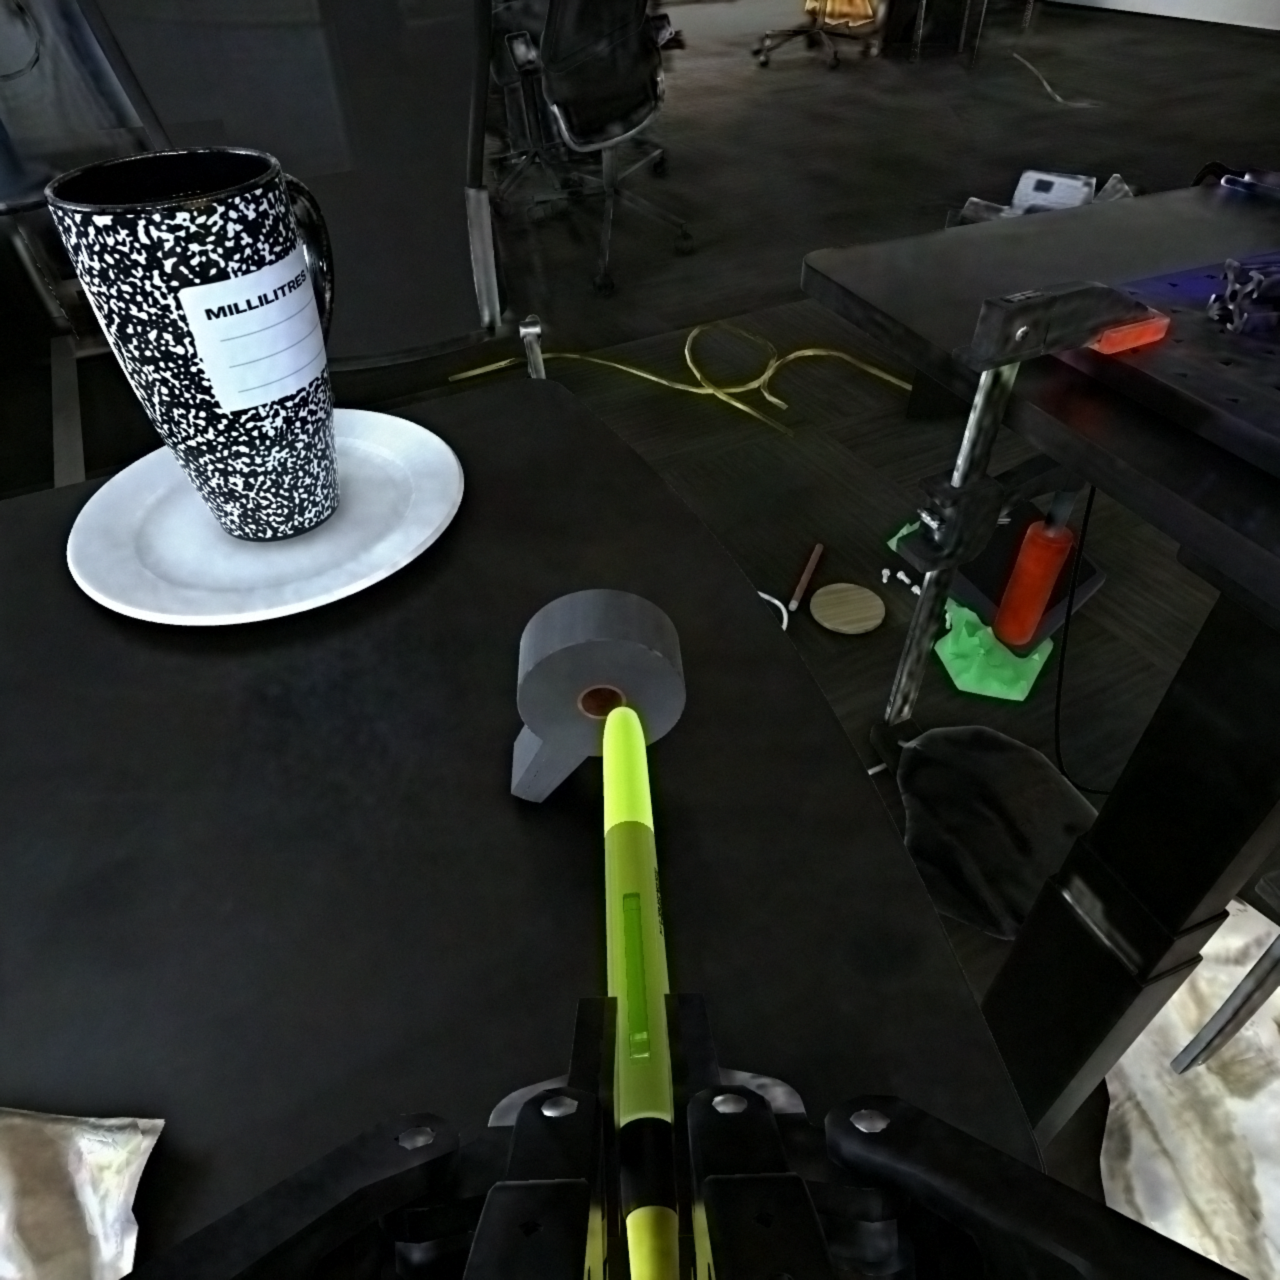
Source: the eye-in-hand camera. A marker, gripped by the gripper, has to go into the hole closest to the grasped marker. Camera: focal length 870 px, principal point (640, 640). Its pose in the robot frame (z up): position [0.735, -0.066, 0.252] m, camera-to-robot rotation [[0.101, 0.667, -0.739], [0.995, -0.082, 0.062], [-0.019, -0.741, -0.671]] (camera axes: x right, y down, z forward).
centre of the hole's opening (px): (601, 702)
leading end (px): (622, 717)
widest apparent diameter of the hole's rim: 41 px
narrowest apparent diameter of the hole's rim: 28 px
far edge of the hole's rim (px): (602, 716)
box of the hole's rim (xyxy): [581, 687, 622, 716]
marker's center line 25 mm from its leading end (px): (625, 771)
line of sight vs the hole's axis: 46 deg
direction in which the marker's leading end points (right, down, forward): [-0.05, -0.52, 0.85]
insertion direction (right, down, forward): [-0.06, -0.67, 0.74]
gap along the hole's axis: 16.3 mm
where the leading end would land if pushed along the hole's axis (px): (620, 679)

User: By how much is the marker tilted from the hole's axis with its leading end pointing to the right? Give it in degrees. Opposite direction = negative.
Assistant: 0

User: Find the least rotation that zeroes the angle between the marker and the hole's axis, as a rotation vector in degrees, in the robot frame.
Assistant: [0, 11, 0]

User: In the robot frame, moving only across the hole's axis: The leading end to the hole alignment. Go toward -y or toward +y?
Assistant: -y

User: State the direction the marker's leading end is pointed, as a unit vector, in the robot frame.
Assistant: [-0.98, 0.04, -0.19]

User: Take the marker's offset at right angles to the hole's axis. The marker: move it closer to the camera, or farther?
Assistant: Farther

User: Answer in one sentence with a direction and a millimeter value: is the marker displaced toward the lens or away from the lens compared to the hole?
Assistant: It is displaced 10.0 mm toward the lens.

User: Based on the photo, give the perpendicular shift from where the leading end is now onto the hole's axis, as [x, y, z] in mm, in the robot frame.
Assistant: [-0.3, -6.2, -10.0]

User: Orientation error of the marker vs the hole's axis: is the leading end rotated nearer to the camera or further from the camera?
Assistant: further

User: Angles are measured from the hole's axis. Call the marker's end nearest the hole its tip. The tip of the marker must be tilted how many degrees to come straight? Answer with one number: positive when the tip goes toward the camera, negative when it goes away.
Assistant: +11°
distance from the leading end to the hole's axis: 11.7 mm
